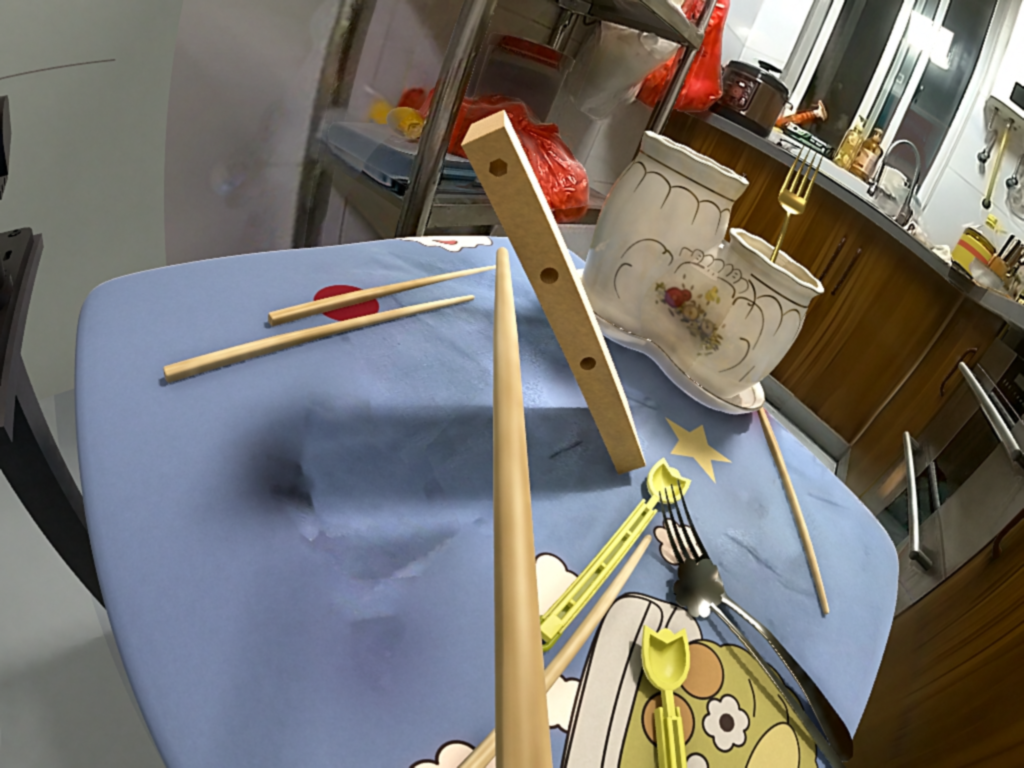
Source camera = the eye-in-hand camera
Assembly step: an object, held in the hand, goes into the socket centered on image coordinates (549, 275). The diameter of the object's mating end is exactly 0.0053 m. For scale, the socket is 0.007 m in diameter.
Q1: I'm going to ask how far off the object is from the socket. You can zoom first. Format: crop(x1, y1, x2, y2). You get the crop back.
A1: crop(430, 130, 600, 300)
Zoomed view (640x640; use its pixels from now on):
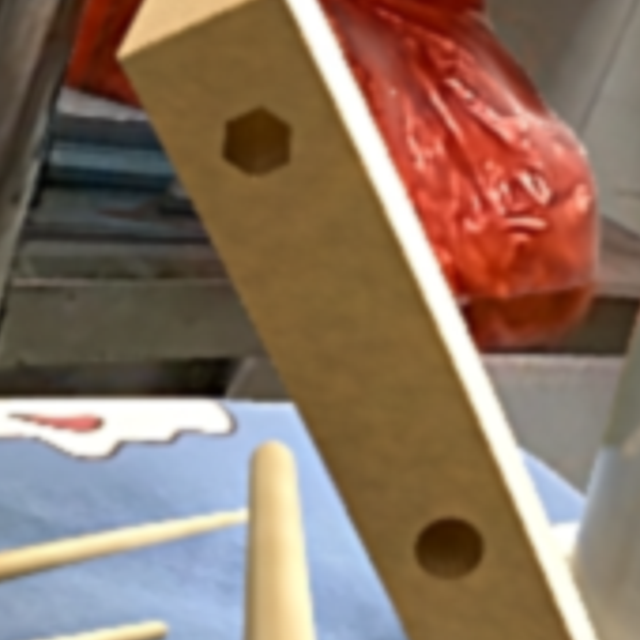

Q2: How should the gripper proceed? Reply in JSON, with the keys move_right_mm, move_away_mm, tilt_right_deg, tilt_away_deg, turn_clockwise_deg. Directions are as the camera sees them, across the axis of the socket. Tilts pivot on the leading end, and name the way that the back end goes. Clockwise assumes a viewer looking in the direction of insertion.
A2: {"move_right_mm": 15.6, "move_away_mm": 19.1, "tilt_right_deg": -1, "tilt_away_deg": -1, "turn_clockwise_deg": 0}

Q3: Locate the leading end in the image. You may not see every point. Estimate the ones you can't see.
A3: (271, 455)

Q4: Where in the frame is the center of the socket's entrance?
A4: (449, 548)

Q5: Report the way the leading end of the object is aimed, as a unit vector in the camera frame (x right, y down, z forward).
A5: [-0.03, -0.64, 0.77]

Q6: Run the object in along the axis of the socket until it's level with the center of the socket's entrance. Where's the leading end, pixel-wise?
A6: (271, 391)
